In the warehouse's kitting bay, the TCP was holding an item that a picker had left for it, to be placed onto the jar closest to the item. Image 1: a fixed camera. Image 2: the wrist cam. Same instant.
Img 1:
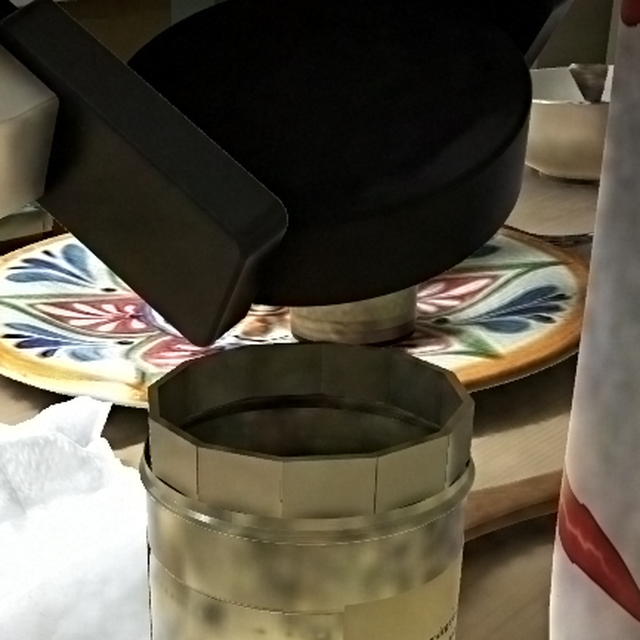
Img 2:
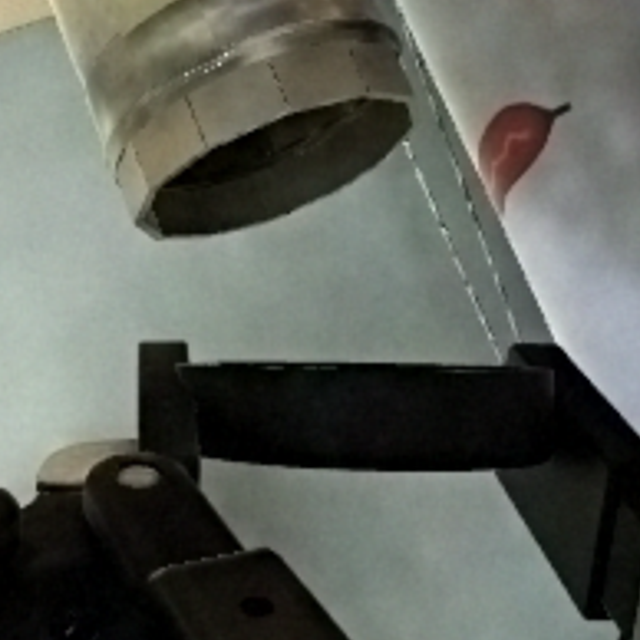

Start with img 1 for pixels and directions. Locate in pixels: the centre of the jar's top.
[304, 394]
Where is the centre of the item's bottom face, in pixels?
[311, 172]
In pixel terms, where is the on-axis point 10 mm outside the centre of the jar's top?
[306, 324]
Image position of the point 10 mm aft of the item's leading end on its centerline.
[310, 101]
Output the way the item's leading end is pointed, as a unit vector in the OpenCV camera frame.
[0.16, 0.62, 0.77]
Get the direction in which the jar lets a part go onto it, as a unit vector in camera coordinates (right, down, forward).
[0.06, 0.89, 0.46]
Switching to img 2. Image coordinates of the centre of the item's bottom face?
[358, 365]
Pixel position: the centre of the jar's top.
[278, 172]
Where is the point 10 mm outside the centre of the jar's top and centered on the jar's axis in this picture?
[304, 234]
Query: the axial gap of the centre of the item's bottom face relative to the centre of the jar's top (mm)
30 mm
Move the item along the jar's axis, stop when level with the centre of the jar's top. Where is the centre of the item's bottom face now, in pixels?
[278, 173]
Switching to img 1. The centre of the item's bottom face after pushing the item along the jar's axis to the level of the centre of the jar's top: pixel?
[306, 394]
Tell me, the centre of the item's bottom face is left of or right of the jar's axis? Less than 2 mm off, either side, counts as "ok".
ok
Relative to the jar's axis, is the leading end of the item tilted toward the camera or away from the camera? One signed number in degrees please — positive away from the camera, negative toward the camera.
24
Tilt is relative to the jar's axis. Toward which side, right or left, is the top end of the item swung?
left
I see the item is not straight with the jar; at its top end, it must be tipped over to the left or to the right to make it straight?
It must be tipped to the right.
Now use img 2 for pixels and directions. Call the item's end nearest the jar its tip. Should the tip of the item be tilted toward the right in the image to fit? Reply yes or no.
no
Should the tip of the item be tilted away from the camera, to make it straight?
Yes
